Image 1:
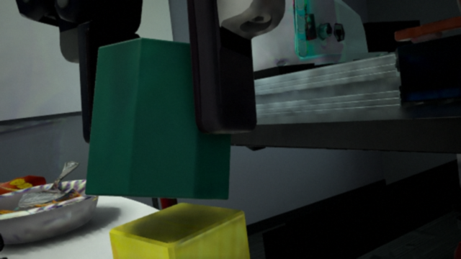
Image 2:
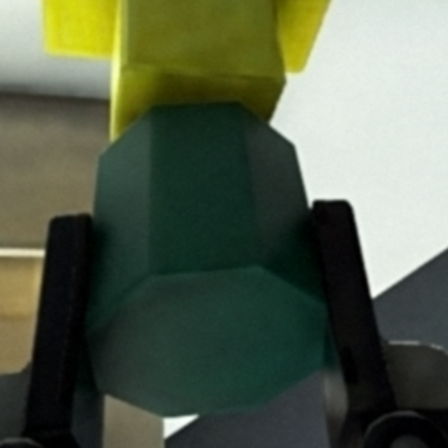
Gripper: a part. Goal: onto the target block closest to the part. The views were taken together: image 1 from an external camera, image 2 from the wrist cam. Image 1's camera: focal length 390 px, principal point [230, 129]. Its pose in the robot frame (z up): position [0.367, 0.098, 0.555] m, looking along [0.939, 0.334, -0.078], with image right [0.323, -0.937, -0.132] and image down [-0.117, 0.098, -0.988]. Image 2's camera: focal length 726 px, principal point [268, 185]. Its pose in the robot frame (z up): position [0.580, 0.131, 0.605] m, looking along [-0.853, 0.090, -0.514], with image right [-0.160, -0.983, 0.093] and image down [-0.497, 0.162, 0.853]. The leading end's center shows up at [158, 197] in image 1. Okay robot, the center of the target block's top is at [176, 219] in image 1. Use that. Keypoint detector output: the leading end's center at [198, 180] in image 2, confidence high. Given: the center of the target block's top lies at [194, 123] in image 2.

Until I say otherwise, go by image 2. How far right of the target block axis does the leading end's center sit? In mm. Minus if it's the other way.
0
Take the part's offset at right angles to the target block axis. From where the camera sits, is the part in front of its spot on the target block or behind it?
behind
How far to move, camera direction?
7 mm toward the camera.
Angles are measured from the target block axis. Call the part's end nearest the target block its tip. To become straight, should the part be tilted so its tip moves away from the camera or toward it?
It should be tilted so its tip moves toward the camera.
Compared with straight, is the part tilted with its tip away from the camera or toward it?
It's tilted with its tip away from the camera.
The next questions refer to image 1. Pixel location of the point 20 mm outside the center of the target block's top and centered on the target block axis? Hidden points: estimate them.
[167, 154]
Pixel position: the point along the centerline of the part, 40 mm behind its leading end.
[167, 63]
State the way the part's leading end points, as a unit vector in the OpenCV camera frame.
[-0.03, 0.98, -0.18]
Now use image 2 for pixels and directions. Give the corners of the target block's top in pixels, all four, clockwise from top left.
[119, 65], [290, 80], [253, 169], [108, 161]
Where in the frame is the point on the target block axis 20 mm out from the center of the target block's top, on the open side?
[198, 213]
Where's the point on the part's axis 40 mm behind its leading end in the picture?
[208, 349]
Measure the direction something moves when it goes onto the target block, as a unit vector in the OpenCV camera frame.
[-0.09, -0.85, 0.51]
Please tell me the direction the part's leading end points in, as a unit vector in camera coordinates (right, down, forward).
[-0.11, -0.66, 0.75]
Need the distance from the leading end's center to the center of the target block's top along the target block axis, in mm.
9 mm
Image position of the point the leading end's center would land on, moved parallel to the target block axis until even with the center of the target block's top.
[196, 143]
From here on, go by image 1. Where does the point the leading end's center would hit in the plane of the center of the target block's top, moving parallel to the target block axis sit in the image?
[162, 227]
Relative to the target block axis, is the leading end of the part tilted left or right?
left
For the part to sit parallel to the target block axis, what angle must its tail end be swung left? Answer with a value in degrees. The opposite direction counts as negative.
12
